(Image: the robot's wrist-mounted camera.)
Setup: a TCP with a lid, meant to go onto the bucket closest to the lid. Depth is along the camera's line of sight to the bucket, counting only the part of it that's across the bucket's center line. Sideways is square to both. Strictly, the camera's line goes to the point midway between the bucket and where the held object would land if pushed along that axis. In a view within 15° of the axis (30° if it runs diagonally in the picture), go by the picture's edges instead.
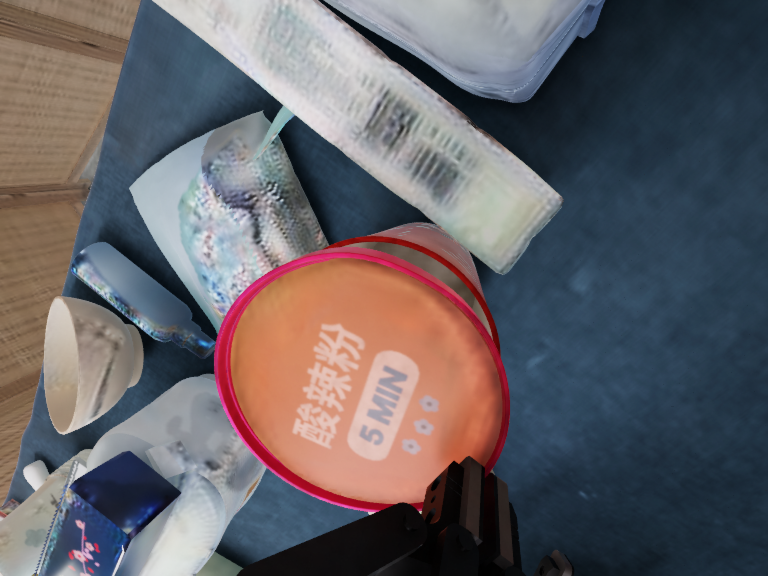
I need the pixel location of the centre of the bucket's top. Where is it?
(381, 352)
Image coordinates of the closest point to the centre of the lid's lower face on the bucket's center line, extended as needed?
(368, 376)
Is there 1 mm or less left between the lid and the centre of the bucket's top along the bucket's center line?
no
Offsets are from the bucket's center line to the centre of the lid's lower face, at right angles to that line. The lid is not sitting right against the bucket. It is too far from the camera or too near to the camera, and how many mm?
Too far from the camera, by 5 mm.
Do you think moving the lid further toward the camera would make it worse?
No
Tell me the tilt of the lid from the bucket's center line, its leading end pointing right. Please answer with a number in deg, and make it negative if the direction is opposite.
0
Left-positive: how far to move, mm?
-1 mm
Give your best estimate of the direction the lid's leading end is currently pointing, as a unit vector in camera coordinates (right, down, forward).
[0.23, -0.30, 0.93]
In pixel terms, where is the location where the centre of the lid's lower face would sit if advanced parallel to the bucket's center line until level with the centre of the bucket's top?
(375, 358)
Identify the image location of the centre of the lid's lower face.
(362, 383)
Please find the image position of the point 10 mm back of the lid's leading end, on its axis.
(355, 395)
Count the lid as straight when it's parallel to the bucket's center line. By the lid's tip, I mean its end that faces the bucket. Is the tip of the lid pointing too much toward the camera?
No
